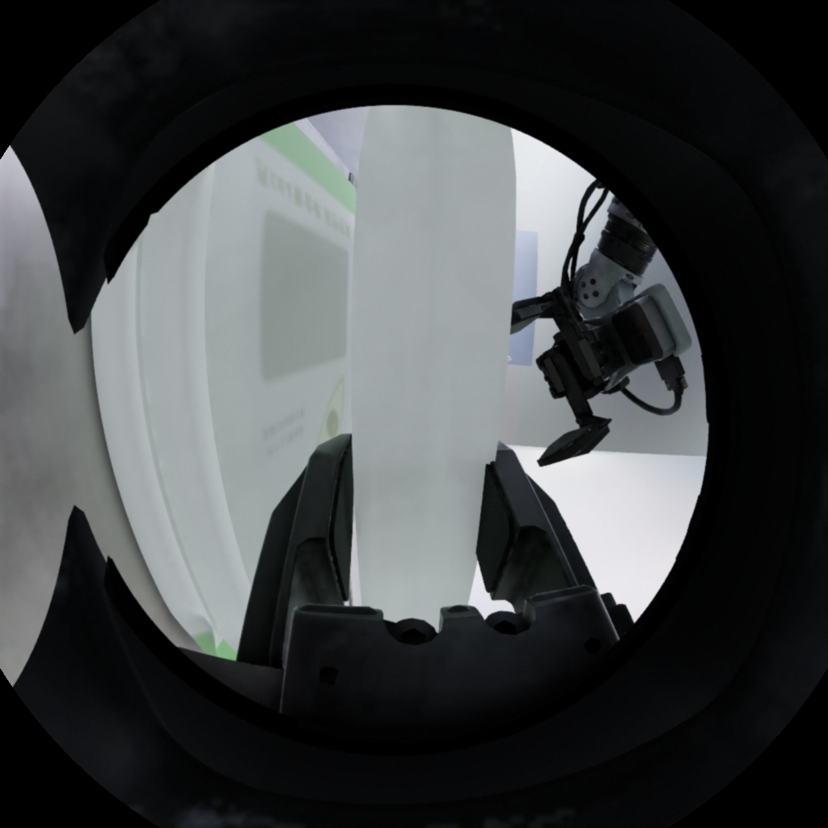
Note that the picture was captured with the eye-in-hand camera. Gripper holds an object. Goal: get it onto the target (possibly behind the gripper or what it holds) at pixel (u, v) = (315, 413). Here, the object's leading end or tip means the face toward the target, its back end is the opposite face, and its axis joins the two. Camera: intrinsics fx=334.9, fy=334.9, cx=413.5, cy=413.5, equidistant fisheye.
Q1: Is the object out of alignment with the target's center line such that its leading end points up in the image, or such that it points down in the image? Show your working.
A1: Leading end at [366, 418]
30 mm back along its center line: [437, 419]
If it were straight, that would be at [437, 423]
The difference has a component of 4.5 px up in the image
At about 2.39 px/mm, that's 4.5 / 2.39 = 1.9 mm
Its back end leans asin(1.9 / 30) = 4° that way, so its leading end points down in the image
Final answer: down

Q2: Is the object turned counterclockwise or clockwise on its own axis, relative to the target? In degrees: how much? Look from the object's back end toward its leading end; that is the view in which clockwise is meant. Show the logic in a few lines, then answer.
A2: Across its leading end, its midline runs from [371, 576] to [373, 193]
Matched to the target, that would run from [370, 581] to [373, 196]
So it's rolled about 2° counterclockwise
Final answer: counterclockwise, 2 degrees

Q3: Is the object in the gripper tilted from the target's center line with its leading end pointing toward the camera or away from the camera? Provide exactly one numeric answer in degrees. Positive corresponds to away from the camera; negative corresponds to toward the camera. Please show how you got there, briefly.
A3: If it were straight, the object would be seen about 74° from end-on
It's seen about 87° from end-on
Its back end leans 87 - 74 = 13° away from the camera, so its leading end points toward the camera
Final answer: -13
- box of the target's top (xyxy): [219, 148, 362, 660]
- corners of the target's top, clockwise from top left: [219, 148], [362, 241], [362, 509], [279, 660]
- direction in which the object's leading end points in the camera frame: [-1.00, -0.01, -0.09]
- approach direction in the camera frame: [-0.99, -0.07, 0.13]
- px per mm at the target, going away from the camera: 0.9
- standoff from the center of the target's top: 25.3 mm
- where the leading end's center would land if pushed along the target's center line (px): [312, 413]
